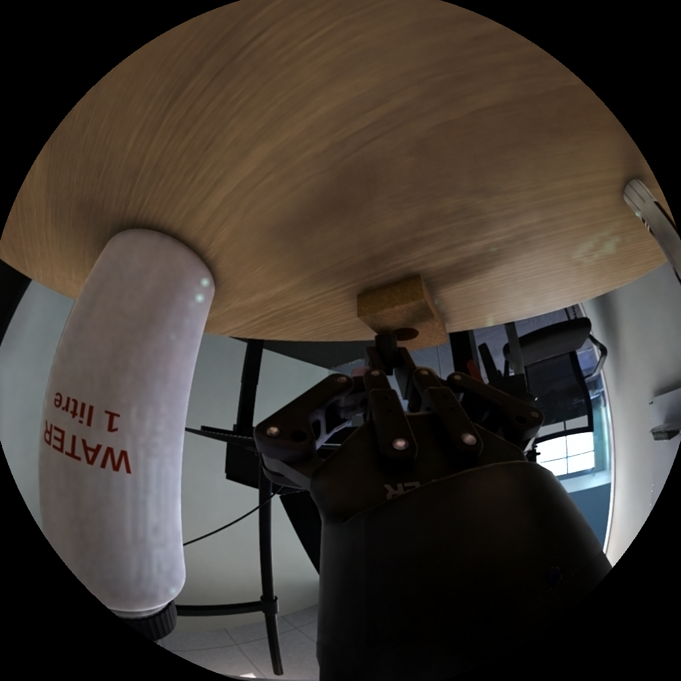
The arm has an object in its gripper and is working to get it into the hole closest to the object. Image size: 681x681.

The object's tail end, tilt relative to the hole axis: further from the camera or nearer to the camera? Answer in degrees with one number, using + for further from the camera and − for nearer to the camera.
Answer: 14

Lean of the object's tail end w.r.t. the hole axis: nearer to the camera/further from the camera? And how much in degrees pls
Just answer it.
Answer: 14° further

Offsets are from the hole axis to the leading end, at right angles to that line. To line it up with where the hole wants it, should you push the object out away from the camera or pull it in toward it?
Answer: Push out

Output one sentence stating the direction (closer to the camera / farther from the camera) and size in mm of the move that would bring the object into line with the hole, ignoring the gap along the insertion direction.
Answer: Move it 7.2 mm farther from the camera.
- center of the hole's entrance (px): [403, 334]
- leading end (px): [385, 335]
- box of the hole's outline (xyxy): [388, 327, 419, 340]
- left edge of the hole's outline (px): [388, 335]
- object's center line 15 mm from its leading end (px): [385, 356]
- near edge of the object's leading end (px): [384, 333]
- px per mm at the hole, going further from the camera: 0.6
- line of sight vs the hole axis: 65°
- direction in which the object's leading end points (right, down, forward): [0.01, -0.99, 0.17]
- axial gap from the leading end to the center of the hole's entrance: 3.1 mm
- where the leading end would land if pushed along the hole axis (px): [385, 331]
